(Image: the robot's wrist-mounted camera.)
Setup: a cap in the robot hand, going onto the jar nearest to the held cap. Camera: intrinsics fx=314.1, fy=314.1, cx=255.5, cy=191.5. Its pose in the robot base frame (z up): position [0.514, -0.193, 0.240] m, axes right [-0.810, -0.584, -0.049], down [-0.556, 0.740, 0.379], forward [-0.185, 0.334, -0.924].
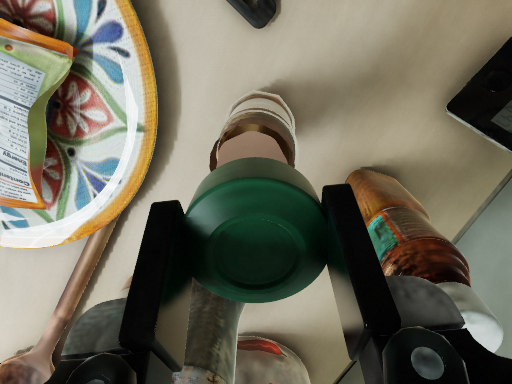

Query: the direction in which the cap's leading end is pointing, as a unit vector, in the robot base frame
[0.09, -0.04, -0.99]
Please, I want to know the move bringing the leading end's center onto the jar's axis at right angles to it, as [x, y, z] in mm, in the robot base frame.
[5.8, -1.8, 0.0]
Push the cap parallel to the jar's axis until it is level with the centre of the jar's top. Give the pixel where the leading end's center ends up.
x=259, y=178
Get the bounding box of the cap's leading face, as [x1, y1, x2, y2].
[190, 156, 320, 267]
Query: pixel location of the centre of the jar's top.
x=250, y=167
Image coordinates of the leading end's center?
x=255, y=217
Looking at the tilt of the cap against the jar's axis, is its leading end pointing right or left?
Left
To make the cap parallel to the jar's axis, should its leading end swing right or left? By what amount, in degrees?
4° right
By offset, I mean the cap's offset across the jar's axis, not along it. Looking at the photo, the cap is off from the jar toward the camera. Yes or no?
No
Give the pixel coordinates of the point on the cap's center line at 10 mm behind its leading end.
x=255, y=235
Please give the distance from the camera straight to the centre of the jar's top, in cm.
13.0 cm
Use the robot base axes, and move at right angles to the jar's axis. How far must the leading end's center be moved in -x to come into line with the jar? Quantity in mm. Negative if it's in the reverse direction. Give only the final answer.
-6
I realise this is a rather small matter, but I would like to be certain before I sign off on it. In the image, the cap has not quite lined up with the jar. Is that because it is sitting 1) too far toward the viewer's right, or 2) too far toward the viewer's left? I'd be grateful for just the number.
1
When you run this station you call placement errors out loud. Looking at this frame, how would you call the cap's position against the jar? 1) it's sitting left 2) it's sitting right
2
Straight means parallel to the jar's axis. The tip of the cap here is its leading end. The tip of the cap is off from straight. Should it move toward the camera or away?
away
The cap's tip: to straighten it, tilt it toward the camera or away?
Away, by 4°.
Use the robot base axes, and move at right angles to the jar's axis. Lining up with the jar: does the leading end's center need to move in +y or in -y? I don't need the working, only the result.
-y
